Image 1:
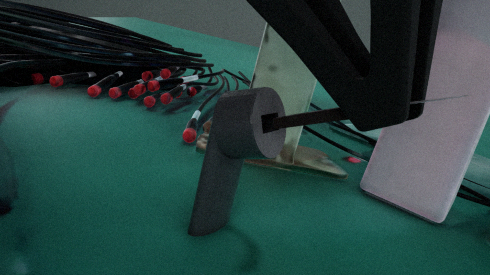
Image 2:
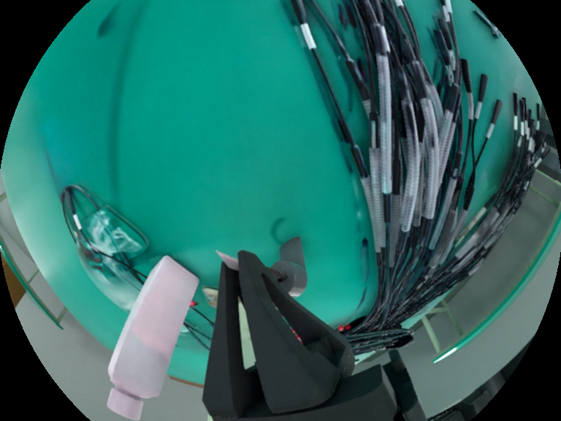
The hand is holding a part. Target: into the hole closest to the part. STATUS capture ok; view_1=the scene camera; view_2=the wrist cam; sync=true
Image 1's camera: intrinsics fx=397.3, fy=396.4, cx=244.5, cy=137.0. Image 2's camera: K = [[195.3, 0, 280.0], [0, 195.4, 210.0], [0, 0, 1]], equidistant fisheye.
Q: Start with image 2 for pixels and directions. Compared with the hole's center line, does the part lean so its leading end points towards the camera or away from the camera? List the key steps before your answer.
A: Leading end at (276, 277)
50 mm back along its center line: (229, 261)
If it were straight, that would be at (217, 262)
The difference has a component of 10.0 px towards the camera
At about 1.03 px/mm, that's 10.0 / 1.03 = 9.7 mm
Its rear end leans asin(9.7 / 50) = 11° that way, so its leading end points away from the camera
=> Away

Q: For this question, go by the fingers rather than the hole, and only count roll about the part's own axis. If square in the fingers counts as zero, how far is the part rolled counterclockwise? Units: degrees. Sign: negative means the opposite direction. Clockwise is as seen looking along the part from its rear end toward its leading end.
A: 0

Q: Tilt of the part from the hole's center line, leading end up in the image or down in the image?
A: Down
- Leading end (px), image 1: (280, 122)
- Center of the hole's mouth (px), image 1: (270, 122)
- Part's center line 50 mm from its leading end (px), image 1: (419, 101)
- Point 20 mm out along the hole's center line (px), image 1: (321, 119)
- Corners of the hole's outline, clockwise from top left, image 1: (261, 115), (277, 112), (279, 129), (262, 133)
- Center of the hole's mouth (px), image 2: (279, 278)
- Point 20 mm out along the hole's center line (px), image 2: (260, 273)
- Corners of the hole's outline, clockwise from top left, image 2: (272, 278), (285, 269), (288, 277), (274, 285)
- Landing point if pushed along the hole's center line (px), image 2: (279, 278)
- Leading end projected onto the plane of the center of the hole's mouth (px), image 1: (271, 122)

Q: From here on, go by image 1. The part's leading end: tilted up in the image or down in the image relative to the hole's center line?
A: Down

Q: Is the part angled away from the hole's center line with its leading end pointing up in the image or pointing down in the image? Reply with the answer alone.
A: Down
